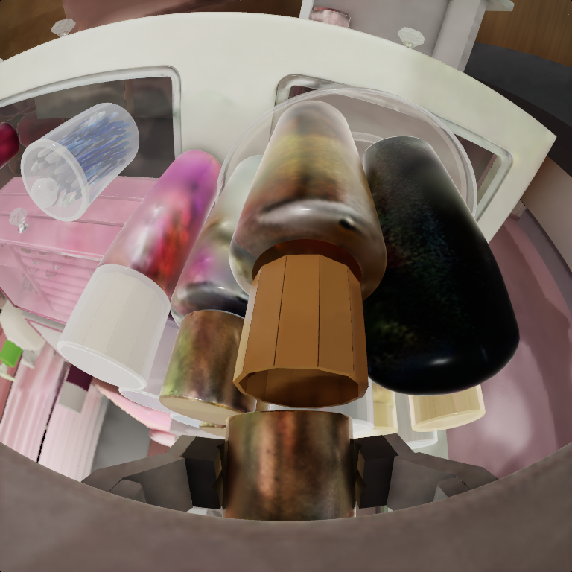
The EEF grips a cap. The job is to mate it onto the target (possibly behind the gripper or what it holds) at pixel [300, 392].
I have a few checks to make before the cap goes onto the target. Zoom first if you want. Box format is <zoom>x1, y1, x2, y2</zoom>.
<zoom>200, 330, 410, 540</zoom>
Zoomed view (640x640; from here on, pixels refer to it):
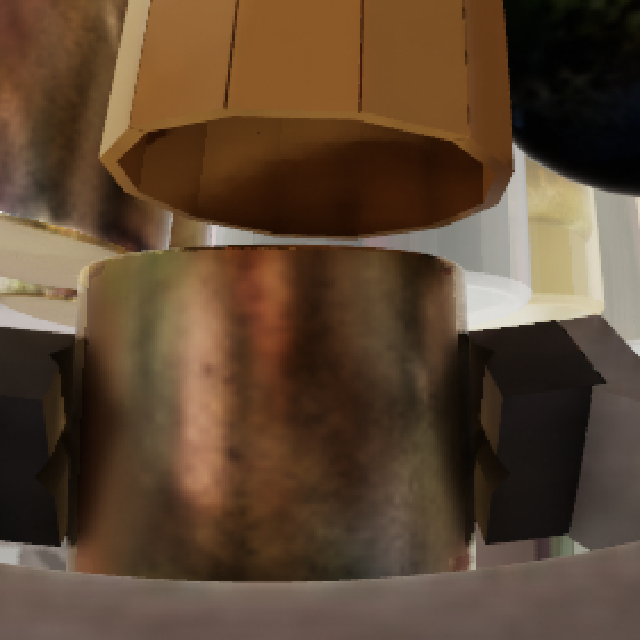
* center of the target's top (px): (306, 189)
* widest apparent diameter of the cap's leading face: 385 px
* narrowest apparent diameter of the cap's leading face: 69 px
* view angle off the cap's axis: 79.7°
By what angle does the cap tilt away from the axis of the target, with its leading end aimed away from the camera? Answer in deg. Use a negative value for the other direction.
-1.2
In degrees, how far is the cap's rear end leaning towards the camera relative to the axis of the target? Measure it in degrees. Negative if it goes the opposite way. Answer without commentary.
-1.2
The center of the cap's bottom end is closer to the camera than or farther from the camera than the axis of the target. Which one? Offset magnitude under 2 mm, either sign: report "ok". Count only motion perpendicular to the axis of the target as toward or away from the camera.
farther
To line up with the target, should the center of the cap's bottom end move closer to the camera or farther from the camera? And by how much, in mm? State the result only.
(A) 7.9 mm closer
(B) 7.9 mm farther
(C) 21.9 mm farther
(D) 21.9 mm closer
D
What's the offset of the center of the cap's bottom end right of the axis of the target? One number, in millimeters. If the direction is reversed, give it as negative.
-2.6
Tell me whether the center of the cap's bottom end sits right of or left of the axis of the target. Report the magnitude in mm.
2.6 mm left
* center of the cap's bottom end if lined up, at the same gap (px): (304, 234)
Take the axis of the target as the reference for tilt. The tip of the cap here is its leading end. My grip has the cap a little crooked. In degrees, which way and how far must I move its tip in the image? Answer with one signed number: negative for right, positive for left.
-4.2°
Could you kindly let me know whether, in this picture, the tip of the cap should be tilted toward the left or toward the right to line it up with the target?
The tip should be tilted toward the right.
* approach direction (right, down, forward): [0.07, -0.77, 0.64]
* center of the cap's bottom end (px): (272, 284)
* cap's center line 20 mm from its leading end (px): (272, 469)
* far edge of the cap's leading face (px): (272, 311)
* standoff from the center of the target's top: 4.0 mm
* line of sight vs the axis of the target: 72.0°
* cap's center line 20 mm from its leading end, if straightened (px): (257, 469)
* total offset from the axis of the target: 22.0 mm
